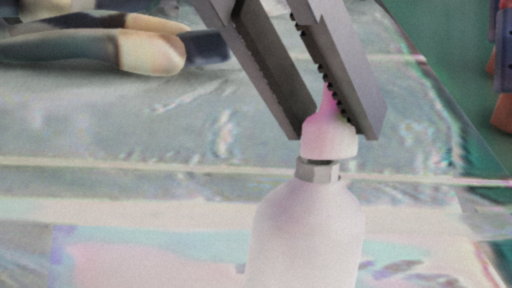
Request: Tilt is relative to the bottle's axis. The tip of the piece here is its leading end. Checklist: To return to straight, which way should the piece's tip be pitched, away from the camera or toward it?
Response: The tip should be pitched 5° away from the camera.
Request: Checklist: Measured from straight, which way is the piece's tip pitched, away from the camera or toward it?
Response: The tip is pitched 5° toward the camera.
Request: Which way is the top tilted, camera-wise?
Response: Away from the camera.
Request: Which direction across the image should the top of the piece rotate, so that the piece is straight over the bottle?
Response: Right
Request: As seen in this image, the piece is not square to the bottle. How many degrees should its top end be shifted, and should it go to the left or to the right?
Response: 2 degrees, to the right
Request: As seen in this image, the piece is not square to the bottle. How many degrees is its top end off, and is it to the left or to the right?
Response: 2 degrees, to the left
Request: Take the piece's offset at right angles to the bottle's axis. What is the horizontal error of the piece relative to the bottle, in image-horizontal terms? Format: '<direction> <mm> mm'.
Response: right 2.9 mm
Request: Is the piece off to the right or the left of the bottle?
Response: It's off to the right.
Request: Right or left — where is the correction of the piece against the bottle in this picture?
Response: Left
